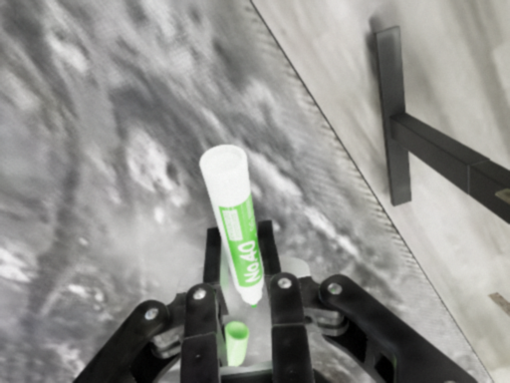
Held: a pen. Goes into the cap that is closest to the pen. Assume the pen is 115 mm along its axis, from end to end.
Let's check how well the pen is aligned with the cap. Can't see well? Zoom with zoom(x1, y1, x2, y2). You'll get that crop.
zoom(200, 250, 300, 350)
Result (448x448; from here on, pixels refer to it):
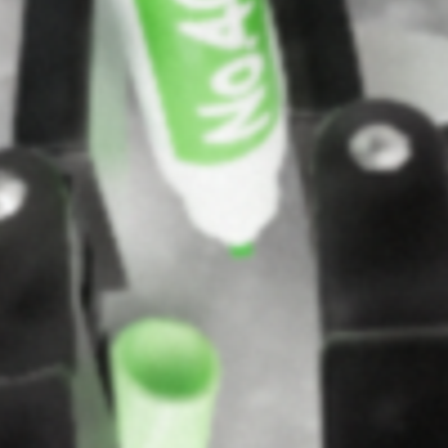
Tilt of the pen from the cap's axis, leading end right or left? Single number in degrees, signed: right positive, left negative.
14
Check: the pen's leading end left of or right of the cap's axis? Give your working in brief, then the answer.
Leading end at (242, 247), cap at (167, 359)
Gap along the axis ≈ 23.2 mm
Pushed straight in, it lands at (204, 369)
Its miss has a component of 38.4 px right
Scale that way ≈ 7.11 px/mm
Offset = 38.4 / 7.11 = 5.4 mm
Answer: Right
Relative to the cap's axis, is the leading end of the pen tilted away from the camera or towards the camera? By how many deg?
23 deg away
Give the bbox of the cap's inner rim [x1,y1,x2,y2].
[123, 324, 211, 396]
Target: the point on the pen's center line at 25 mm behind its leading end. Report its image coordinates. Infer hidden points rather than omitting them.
(221, 150)
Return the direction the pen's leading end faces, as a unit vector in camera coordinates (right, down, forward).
[0.10, 0.70, 0.70]
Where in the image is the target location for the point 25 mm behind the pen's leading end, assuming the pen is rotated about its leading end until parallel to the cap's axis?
(286, 102)
